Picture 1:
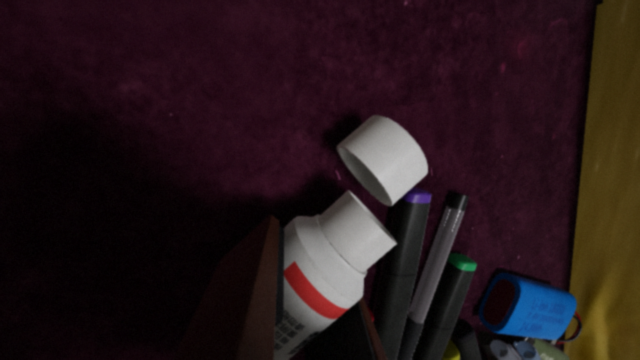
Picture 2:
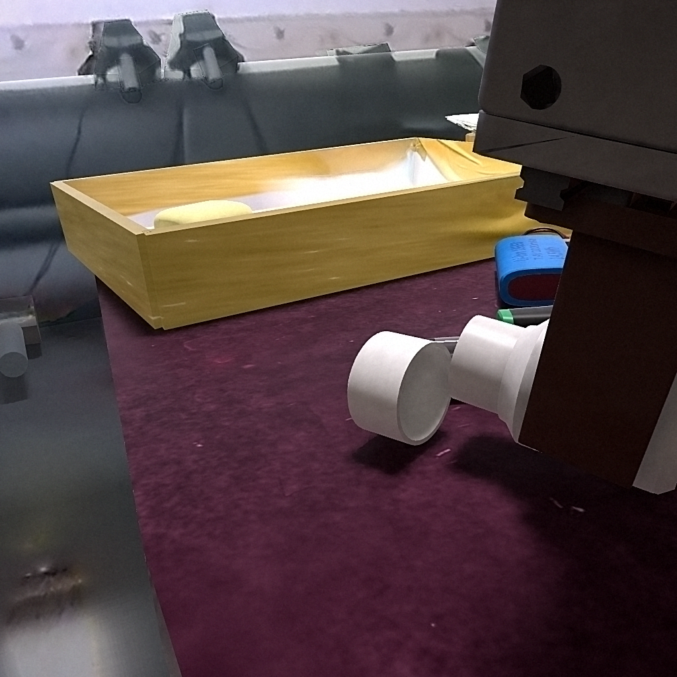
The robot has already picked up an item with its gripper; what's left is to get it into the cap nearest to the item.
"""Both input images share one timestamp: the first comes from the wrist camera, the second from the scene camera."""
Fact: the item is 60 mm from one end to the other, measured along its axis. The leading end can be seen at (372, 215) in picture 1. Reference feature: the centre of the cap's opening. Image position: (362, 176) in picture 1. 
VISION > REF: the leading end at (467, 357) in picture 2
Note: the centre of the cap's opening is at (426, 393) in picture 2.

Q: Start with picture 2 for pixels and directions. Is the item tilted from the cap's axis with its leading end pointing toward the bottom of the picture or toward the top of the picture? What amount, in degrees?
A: Up, 4°

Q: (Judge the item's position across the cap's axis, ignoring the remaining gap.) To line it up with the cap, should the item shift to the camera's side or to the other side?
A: the camera's side

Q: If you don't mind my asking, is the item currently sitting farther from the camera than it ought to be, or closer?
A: farther

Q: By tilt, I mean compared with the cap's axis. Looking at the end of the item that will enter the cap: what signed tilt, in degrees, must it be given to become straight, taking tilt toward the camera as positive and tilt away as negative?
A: -9°
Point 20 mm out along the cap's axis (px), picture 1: (323, 210)
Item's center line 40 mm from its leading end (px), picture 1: (291, 286)
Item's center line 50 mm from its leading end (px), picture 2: (652, 415)
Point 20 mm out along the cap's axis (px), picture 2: (490, 411)
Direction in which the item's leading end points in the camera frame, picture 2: [-0.83, -0.28, 0.48]
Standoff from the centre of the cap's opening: 8 mm
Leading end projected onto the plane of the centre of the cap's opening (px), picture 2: (443, 351)
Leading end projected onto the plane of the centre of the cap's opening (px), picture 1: (388, 201)

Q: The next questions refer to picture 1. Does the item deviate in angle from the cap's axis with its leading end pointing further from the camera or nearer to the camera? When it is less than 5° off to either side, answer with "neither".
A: Nearer
